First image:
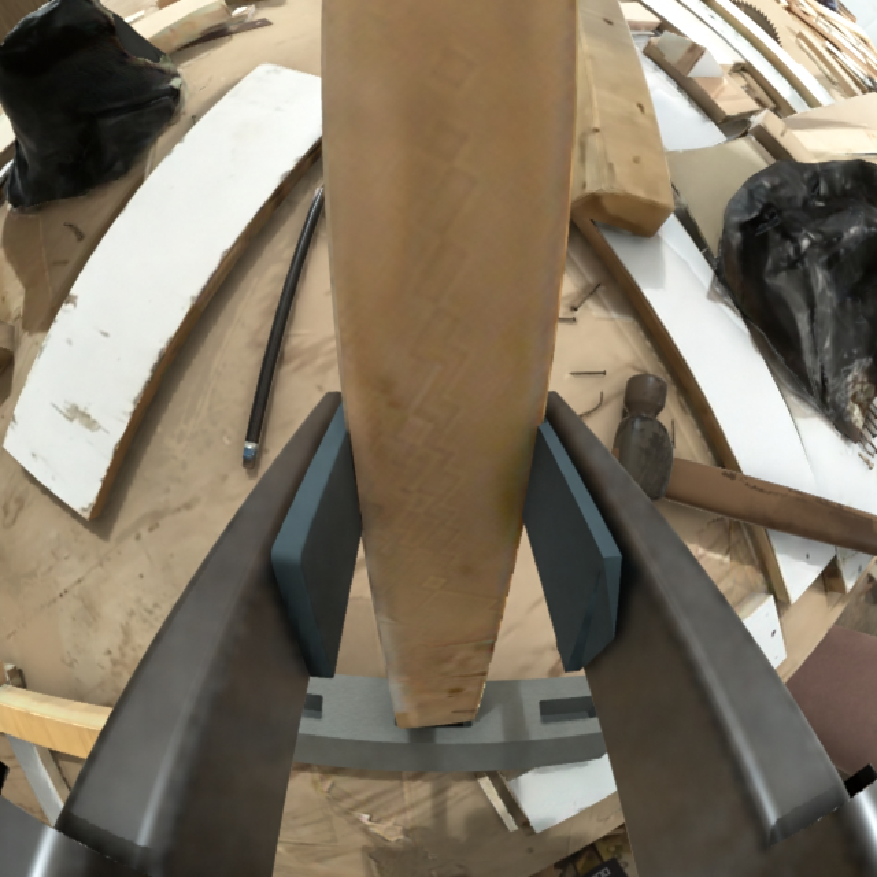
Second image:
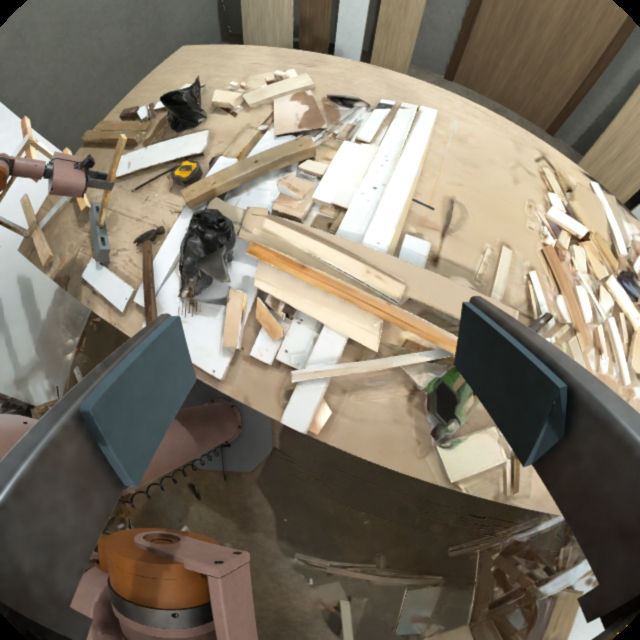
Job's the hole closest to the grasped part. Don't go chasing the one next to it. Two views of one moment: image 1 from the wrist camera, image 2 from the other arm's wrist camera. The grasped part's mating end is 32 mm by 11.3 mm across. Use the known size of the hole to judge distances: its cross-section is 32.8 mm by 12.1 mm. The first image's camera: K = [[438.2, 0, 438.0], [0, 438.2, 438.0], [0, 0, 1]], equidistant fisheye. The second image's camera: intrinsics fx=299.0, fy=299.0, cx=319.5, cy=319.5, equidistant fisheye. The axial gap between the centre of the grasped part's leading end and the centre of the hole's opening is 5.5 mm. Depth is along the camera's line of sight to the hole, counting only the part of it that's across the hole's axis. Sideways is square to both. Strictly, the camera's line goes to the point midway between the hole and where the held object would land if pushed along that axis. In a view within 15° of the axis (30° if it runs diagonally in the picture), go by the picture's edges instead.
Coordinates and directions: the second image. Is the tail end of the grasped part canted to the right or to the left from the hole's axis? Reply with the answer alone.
Left

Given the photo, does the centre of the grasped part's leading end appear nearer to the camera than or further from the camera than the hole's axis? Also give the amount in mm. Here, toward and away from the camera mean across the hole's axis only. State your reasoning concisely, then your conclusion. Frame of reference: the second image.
The second image: leading end at (100, 223), hole at (100, 224)
The first image: leading end at (435, 713), hole at (433, 714)
Let g be the gap along the axis, d the offset away from the second image's camera, and s the offset to the right in the second image
s ≈ -1.4 mm
In the second image it looks 3.4 mm out along the axis: 0.75 g + 0.66 d = 3.4
In the first image it looks 0.8 mm across the axis (right is positive): -0.99 d + 0.17 s = 0.8
Solving: g = 5.5 mm, d = -1.0 mm
Final answer: Nearer, 1.0 mm

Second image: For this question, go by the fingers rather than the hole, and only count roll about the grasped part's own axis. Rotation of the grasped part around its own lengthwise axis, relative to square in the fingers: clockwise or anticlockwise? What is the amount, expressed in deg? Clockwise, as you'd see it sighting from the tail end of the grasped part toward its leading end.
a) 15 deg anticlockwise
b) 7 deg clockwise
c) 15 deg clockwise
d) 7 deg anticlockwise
d

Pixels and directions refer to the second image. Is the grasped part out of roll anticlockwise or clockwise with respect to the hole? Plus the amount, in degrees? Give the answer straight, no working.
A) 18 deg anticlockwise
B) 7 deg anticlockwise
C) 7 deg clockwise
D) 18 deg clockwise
B
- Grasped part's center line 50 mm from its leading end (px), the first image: (436, 667)
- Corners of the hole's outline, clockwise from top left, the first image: (394, 701), (470, 703), (472, 727), (393, 725)
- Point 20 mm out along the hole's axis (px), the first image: (437, 694)
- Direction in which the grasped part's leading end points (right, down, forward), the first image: [-0.01, 0.80, 0.59]
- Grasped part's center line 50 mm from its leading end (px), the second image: (103, 208)
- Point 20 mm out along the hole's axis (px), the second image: (102, 219)
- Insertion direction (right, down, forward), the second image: [-0.70, 0.51, 0.49]
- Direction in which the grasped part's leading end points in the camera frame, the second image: [-0.59, 0.58, 0.57]
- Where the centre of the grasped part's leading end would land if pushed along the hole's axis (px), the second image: (99, 224)
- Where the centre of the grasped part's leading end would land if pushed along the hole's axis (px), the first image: (434, 718)
